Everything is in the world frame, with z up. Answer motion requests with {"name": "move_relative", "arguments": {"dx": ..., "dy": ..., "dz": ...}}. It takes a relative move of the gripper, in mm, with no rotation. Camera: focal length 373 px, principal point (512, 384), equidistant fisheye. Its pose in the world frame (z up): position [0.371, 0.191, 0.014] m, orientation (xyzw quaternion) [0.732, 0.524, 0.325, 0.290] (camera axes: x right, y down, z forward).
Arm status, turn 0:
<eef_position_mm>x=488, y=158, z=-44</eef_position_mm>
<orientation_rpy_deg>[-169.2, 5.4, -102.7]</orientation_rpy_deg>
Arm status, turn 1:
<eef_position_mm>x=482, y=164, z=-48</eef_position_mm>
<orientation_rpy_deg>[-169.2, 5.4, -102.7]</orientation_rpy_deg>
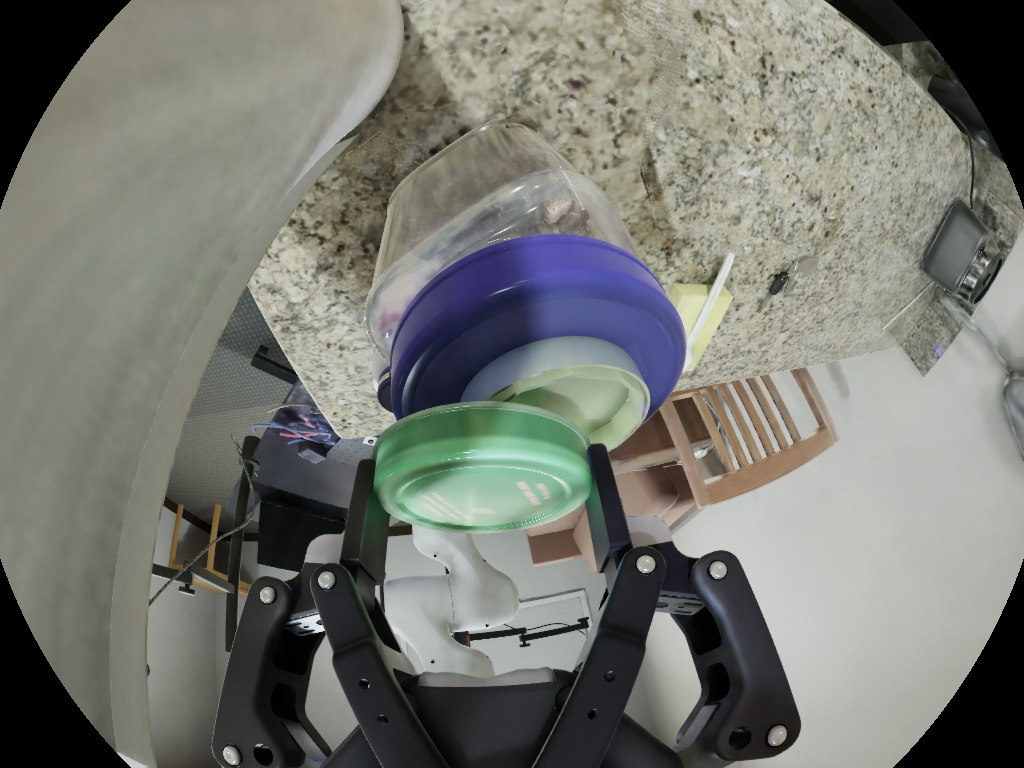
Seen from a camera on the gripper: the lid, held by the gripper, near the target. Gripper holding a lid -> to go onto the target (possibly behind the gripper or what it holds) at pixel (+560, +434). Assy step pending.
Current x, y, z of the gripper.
x=482, y=164, z=-48

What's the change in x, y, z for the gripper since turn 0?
x=-6, y=6, z=-4

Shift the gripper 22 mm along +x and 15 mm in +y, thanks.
{"name": "move_relative", "arguments": {"dx": 22, "dy": 15, "dz": 0}}

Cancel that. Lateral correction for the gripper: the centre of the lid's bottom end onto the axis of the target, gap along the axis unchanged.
{"name": "move_relative", "arguments": {"dx": 5, "dy": 28, "dz": 0}}
